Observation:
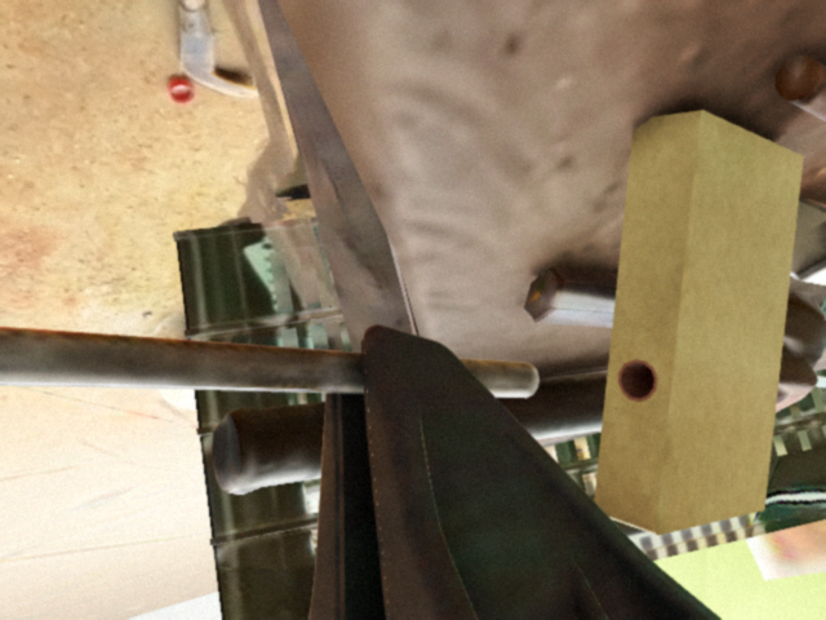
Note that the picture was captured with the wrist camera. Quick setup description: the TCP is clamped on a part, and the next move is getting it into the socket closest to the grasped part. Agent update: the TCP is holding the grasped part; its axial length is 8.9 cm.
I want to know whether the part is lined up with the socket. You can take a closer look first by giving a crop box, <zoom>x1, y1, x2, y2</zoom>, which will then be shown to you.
<zoom>420, 250, 700, 530</zoom>
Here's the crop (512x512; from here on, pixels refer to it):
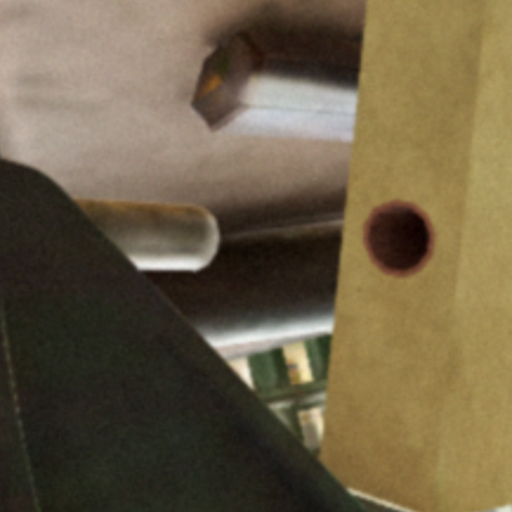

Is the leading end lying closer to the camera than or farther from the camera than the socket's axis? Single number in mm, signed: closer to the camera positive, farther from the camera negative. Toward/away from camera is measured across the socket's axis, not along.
-1.8

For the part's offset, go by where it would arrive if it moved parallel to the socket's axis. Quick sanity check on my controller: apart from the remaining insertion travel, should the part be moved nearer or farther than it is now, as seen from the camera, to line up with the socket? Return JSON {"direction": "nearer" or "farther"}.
{"direction": "nearer"}
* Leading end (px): (193, 237)
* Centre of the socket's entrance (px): (398, 237)
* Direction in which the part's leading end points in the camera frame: [0.78, 0.09, 0.62]
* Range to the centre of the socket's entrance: 13.6 cm

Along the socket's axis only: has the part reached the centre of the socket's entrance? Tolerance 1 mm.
No
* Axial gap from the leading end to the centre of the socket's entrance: 27.3 mm
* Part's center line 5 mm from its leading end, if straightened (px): (152, 237)
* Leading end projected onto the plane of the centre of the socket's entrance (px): (381, 238)
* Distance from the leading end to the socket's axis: 1.8 mm
